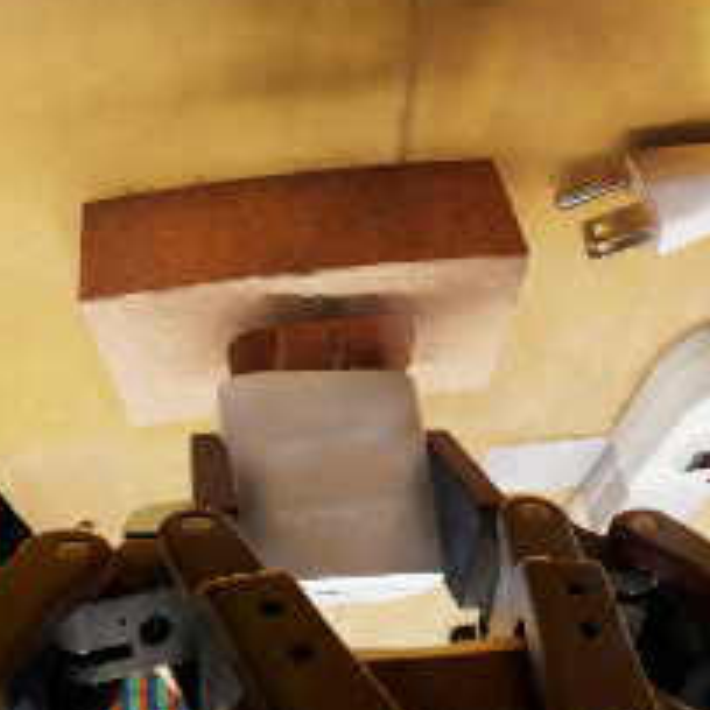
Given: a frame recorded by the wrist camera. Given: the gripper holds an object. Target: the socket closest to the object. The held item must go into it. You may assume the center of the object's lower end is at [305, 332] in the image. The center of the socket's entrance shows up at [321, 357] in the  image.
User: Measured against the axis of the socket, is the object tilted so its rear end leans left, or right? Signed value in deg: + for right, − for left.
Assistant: -1.5

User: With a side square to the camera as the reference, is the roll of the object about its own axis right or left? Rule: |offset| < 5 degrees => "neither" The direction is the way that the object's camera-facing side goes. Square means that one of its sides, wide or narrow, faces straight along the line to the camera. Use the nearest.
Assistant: Right

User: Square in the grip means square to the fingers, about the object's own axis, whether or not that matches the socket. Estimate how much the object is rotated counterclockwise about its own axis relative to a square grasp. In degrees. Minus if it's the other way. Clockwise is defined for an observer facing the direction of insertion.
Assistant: -0.5

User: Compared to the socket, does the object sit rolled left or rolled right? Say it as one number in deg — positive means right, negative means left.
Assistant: 9.2

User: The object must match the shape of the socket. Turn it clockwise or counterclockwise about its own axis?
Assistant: Counterclockwise

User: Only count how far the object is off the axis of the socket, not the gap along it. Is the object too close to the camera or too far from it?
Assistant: Too close

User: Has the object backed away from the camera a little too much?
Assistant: No

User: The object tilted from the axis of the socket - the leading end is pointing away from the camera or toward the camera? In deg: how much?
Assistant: 6.8 degrees toward
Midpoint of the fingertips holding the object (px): [317, 468]
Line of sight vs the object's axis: 61.4 degrees

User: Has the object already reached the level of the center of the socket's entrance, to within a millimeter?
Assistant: Yes
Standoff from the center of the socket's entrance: 0.2 mm
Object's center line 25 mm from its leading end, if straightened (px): [320, 431]
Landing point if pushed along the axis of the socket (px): [305, 331]
